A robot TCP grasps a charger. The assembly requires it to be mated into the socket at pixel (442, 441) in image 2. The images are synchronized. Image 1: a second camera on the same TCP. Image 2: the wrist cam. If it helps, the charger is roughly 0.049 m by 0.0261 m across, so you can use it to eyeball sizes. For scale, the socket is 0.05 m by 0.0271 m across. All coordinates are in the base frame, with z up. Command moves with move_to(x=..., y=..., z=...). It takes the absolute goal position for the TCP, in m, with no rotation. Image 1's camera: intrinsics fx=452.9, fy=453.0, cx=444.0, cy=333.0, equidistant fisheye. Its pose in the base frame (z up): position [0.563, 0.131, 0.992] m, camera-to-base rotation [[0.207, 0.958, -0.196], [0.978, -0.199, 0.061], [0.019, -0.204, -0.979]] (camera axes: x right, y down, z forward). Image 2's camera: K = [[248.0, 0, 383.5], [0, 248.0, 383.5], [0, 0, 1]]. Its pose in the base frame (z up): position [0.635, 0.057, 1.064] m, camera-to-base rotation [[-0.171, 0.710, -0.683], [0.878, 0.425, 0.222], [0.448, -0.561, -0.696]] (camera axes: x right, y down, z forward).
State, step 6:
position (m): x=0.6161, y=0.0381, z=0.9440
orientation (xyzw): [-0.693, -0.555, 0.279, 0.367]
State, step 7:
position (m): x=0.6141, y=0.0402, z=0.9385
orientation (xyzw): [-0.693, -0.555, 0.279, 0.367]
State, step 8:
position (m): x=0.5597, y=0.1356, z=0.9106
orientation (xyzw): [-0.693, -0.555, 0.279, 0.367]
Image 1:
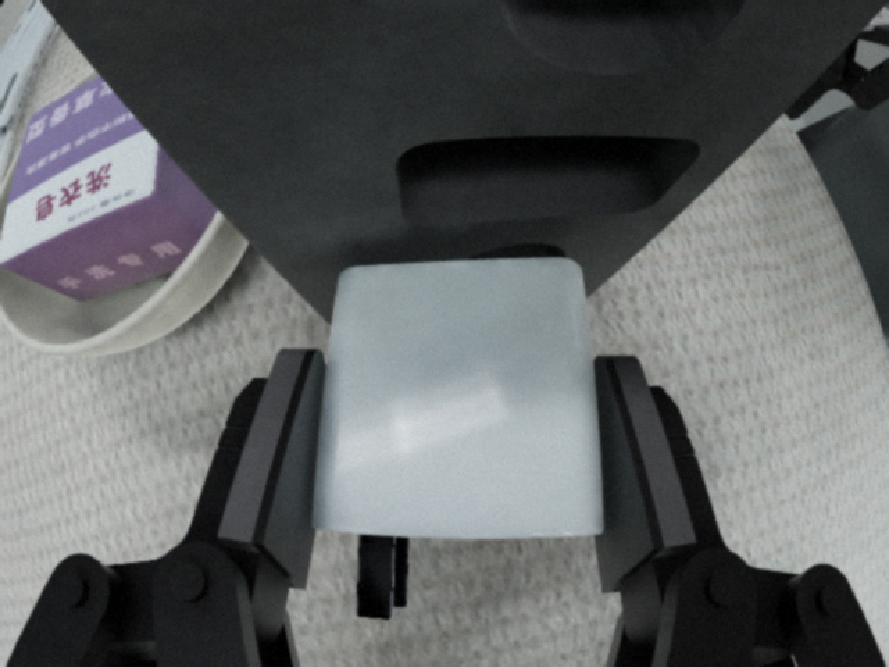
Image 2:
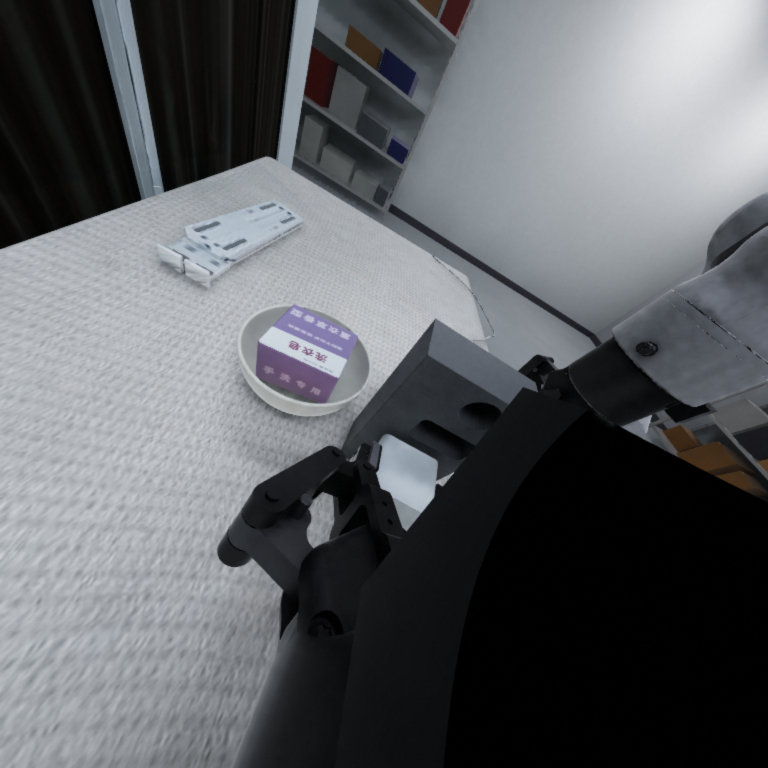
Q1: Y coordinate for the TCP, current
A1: 0.1356
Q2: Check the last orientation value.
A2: [-0.693, -0.555, 0.279, 0.367]
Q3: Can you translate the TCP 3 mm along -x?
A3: move_to(x=0.5567, y=0.1356, z=0.9106)
